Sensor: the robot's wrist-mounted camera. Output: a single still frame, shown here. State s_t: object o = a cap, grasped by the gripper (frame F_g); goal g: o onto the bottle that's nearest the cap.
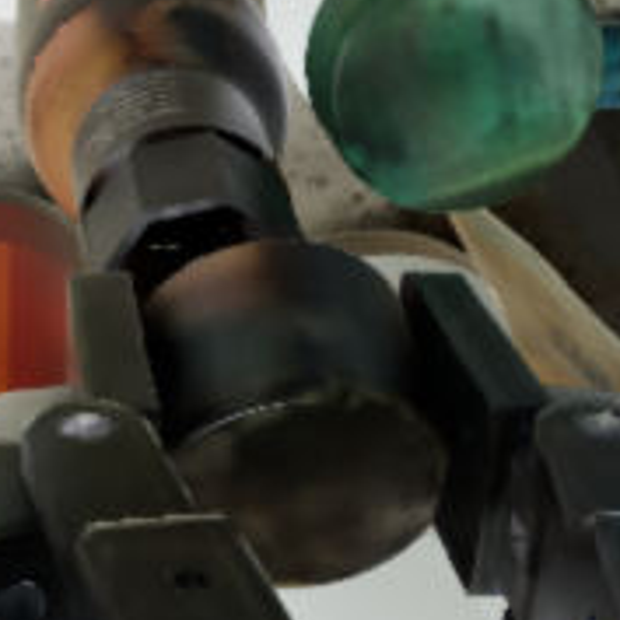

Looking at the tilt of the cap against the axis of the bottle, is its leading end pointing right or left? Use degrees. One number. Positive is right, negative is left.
4
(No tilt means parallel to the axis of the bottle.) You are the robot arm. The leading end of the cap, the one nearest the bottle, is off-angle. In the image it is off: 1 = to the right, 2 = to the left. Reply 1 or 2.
1
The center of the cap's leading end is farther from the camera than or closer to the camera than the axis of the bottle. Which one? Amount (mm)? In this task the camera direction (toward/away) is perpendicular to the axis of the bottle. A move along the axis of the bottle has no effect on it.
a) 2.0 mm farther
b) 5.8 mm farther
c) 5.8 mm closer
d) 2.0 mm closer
b
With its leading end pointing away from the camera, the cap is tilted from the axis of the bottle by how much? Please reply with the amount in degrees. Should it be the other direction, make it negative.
-15
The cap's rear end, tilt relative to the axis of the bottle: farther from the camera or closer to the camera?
Farther
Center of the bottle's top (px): x=206, y=296
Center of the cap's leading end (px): x=265, y=344
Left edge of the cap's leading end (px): x=131, y=374
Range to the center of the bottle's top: 17.5 cm
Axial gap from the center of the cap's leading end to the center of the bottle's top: 5.3 mm
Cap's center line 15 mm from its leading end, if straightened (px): x=286, y=408
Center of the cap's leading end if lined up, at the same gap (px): x=211, y=316
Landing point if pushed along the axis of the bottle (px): x=259, y=324
